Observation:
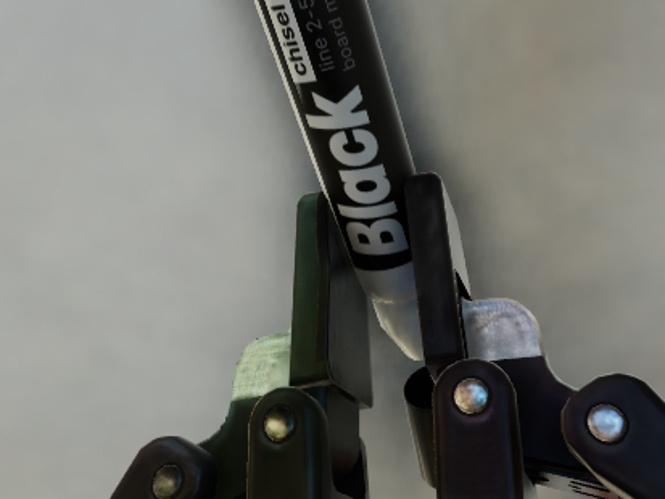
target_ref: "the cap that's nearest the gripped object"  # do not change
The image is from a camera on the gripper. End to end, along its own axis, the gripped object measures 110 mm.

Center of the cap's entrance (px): (435, 385)
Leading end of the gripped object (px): (423, 347)
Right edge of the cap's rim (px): (467, 376)
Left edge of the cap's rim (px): (404, 394)
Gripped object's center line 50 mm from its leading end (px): (358, 147)
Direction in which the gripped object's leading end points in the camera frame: [0.26, 0.85, 0.45]
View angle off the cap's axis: 49.2 degrees
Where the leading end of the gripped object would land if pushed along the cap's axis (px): (434, 386)
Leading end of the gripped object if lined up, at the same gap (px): (424, 346)
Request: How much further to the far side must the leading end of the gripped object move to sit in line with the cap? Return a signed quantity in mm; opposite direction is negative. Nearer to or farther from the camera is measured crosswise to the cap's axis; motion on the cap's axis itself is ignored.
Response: 0.2
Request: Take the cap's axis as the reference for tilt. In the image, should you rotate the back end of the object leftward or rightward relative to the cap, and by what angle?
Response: Rightward, 1.6°
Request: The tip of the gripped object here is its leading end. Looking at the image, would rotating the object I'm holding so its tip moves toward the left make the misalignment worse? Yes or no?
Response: No
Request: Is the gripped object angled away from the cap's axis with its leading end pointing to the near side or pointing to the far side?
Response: Far side
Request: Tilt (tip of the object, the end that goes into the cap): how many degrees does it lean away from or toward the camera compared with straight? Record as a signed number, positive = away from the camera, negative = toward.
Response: 2.7°
